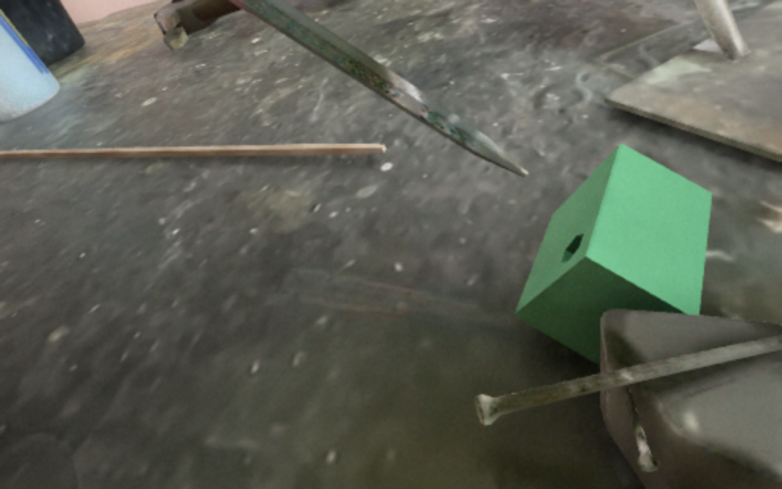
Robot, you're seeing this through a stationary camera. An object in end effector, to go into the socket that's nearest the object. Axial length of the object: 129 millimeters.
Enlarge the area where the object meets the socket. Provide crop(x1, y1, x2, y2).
crop(410, 90, 700, 380)
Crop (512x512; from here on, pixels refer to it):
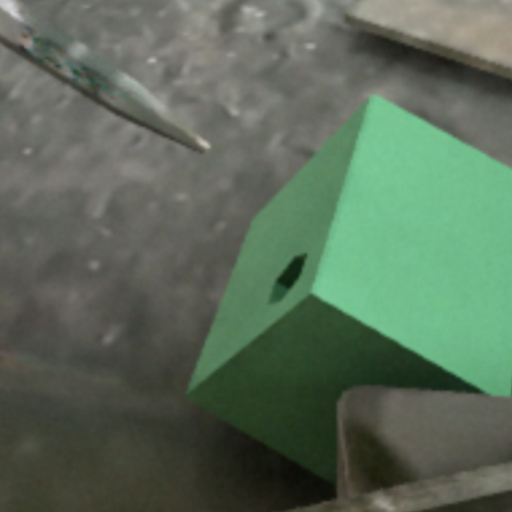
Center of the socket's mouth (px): (287, 279)
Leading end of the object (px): (206, 150)
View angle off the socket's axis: 75°
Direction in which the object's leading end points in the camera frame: [0.82, 0.57, -0.12]
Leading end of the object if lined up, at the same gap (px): (171, 213)

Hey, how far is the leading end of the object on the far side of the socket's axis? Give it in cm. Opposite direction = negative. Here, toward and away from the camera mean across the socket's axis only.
+0.3

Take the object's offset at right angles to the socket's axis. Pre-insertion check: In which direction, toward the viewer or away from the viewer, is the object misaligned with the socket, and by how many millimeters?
Away from the viewer, 3 mm

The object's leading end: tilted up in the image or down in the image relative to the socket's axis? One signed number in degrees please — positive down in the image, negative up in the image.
+4

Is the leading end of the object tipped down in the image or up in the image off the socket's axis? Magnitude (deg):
4° down

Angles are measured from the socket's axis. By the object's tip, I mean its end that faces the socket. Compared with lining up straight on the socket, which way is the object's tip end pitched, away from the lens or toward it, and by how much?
Toward the lens, 5°

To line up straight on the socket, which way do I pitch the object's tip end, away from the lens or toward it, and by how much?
Away from the lens, 5°

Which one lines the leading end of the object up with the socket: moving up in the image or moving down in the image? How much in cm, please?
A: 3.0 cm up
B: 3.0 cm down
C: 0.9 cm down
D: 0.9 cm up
C
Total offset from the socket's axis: 0.9 cm
